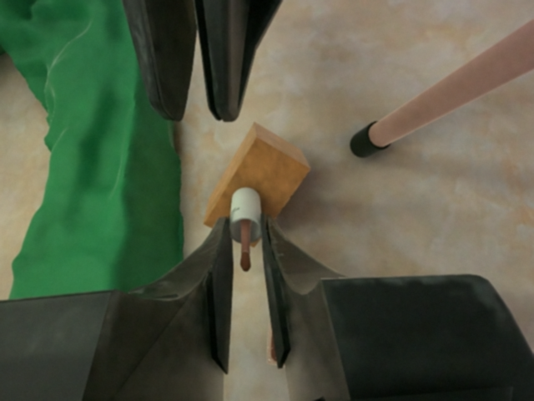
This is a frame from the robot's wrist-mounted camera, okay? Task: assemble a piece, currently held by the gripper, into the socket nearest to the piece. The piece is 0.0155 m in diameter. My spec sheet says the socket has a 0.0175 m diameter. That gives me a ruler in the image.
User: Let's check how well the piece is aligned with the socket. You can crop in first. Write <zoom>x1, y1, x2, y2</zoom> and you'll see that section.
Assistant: <zoom>190, 150, 300, 260</zoom>
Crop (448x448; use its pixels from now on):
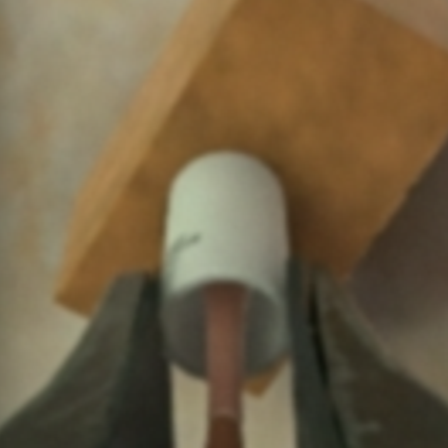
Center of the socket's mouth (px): [223, 223]
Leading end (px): [226, 201]
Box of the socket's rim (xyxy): [160, 166, 286, 277]
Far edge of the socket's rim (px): [224, 277]
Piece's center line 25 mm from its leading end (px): [225, 300]
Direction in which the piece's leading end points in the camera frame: [-0.06, -0.47, 0.88]
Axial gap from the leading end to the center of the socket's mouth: 2.2 mm
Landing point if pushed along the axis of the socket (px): [226, 193]
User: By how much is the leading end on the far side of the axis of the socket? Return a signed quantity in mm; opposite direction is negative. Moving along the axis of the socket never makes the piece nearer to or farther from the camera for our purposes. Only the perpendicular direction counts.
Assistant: -4.6
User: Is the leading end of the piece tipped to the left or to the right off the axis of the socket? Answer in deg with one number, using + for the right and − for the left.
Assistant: 1
